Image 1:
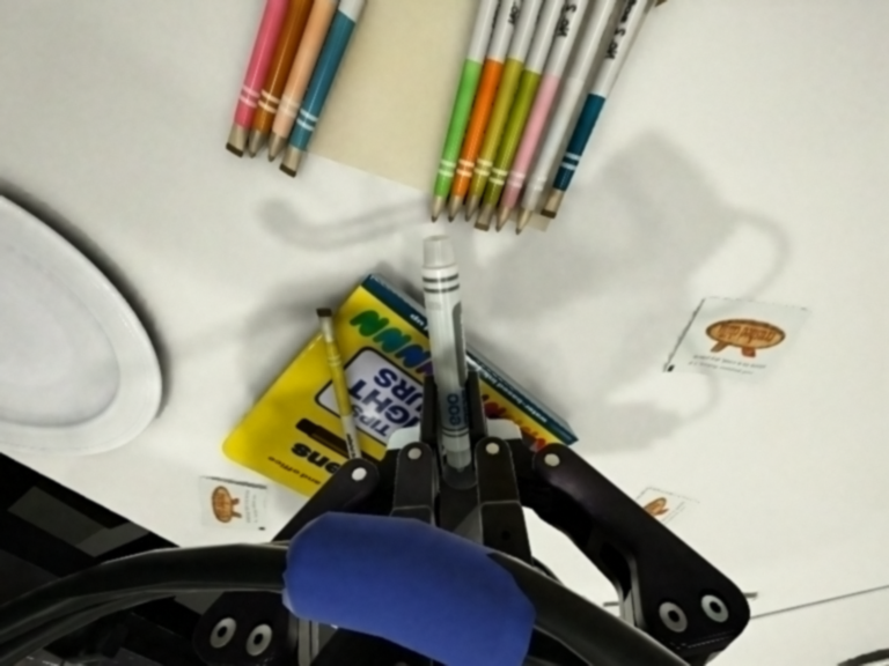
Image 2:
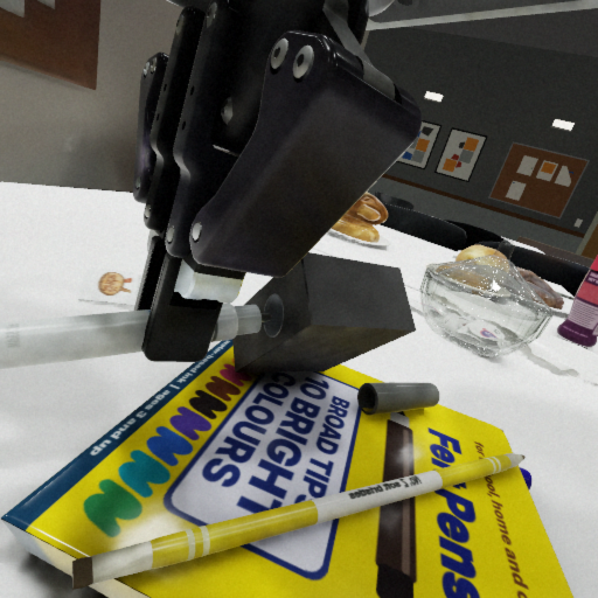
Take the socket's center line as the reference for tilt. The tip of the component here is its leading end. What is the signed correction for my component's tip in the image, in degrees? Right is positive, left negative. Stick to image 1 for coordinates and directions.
-6°

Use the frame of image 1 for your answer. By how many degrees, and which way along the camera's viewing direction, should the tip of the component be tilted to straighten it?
7° away from the camera

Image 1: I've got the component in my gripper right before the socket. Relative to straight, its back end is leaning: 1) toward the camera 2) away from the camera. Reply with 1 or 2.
2
